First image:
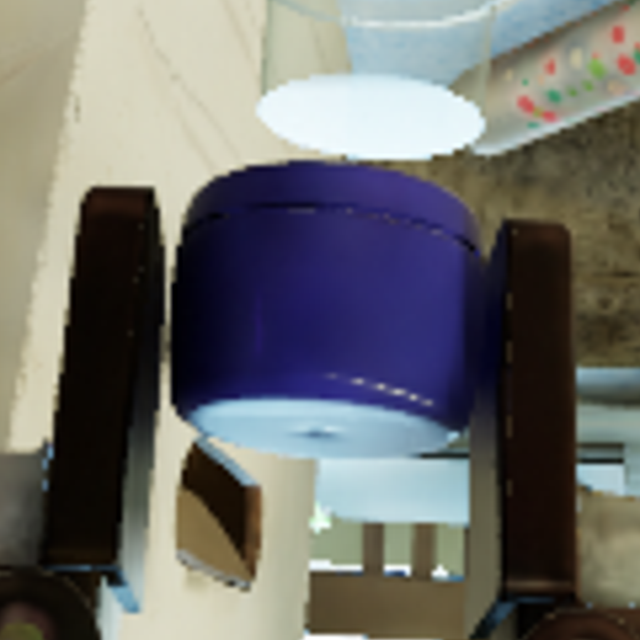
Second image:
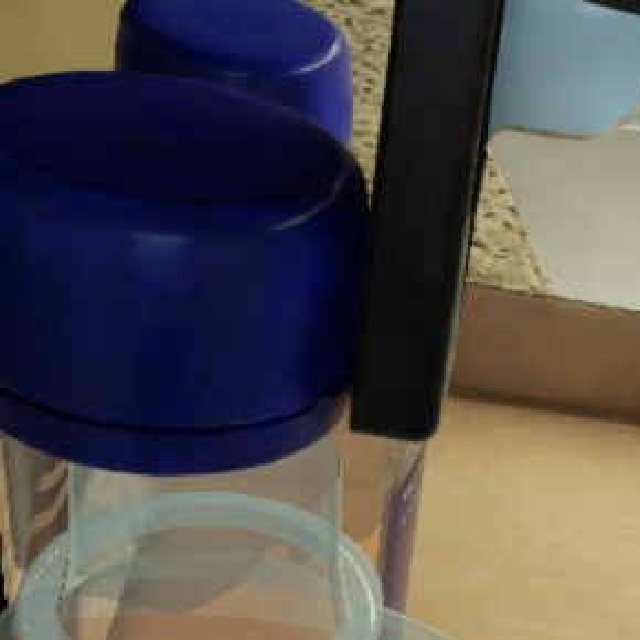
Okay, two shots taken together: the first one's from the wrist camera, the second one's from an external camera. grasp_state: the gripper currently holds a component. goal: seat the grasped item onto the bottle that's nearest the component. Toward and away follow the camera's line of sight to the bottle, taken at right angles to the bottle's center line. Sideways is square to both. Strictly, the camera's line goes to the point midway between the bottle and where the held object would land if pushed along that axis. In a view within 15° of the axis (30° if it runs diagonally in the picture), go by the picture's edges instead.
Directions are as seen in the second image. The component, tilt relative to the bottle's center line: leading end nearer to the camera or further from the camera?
Nearer
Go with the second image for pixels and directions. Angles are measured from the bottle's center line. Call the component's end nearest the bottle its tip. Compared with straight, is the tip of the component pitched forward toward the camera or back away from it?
The tip is pitched forward toward the camera.
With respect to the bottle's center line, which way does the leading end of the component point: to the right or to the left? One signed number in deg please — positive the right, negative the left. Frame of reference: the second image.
-1.0
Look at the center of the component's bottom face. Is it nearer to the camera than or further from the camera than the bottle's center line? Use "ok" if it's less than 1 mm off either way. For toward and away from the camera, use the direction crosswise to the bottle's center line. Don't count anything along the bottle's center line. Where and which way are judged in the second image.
Nearer
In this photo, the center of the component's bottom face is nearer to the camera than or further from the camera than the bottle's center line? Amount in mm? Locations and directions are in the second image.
2.5 mm nearer
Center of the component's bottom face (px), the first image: [334, 218]
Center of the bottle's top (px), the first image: [370, 120]
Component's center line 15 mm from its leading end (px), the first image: [323, 360]
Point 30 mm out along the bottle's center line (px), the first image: [349, 412]
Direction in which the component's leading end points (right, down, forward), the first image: [0.05, -0.93, 0.37]
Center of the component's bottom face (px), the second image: [166, 380]
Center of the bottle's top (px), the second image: [209, 453]
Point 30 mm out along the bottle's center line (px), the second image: [213, 154]
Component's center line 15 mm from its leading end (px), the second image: [168, 219]
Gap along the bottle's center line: 9.7 mm
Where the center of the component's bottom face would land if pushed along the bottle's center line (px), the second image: [167, 469]
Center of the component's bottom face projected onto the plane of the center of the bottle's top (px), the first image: [341, 129]
